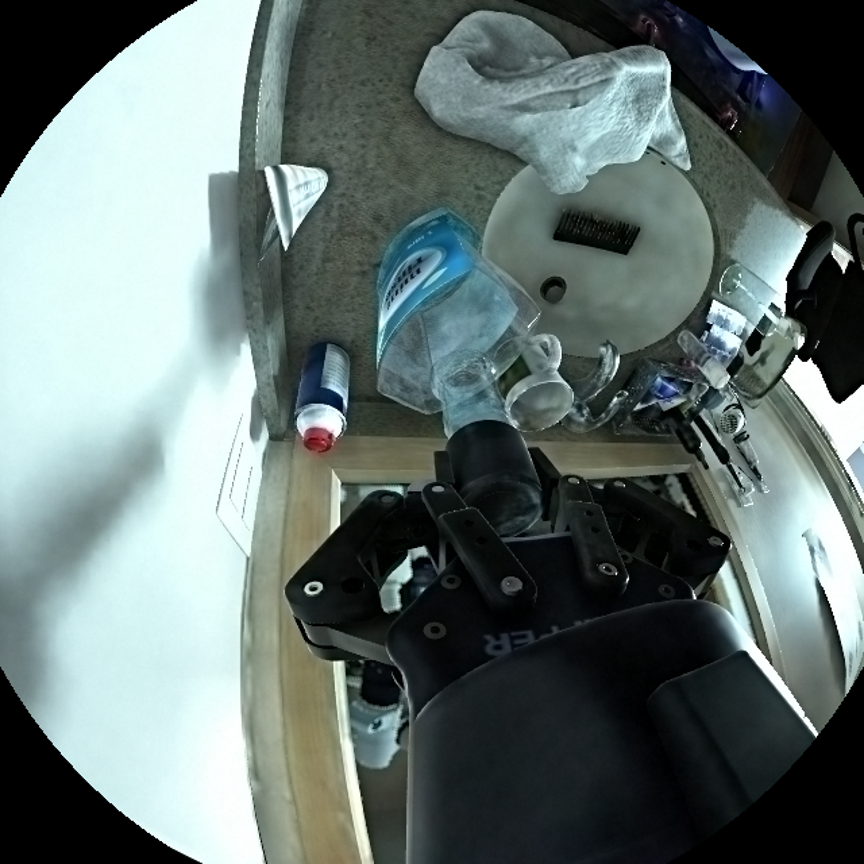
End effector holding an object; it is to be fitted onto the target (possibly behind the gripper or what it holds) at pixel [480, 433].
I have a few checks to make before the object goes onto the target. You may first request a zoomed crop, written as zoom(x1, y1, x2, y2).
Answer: zoom(350, 330, 560, 540)
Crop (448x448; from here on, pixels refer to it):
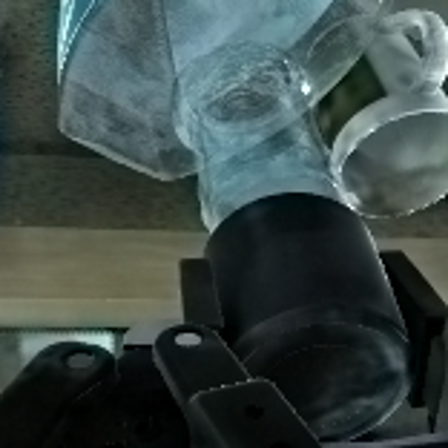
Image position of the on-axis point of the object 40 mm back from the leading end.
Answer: (318, 381)
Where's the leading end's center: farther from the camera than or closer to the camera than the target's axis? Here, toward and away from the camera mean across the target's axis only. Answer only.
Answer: Farther
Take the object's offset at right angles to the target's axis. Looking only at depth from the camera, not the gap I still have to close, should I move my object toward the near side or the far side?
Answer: Toward the near side.
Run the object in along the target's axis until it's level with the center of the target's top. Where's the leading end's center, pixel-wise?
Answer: (278, 228)
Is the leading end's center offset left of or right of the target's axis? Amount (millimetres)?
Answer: Left, 0.5 mm
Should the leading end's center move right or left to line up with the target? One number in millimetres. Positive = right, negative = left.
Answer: 0.5
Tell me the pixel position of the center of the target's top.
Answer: (278, 220)
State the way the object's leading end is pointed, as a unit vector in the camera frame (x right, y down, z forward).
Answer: [-0.03, -0.54, 0.84]
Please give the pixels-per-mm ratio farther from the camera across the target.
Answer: 2.4
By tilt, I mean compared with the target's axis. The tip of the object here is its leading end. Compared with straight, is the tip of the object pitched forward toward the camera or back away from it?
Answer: The tip is pitched back away from the camera.
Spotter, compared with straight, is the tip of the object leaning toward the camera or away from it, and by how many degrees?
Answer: Away from the camera, 19°
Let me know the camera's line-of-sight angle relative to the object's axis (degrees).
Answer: 38°
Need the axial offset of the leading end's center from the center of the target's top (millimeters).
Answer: 11.2 mm
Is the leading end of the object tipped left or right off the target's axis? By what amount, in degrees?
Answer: 0°
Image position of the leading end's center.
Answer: (288, 264)
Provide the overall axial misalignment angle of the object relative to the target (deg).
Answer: 19°
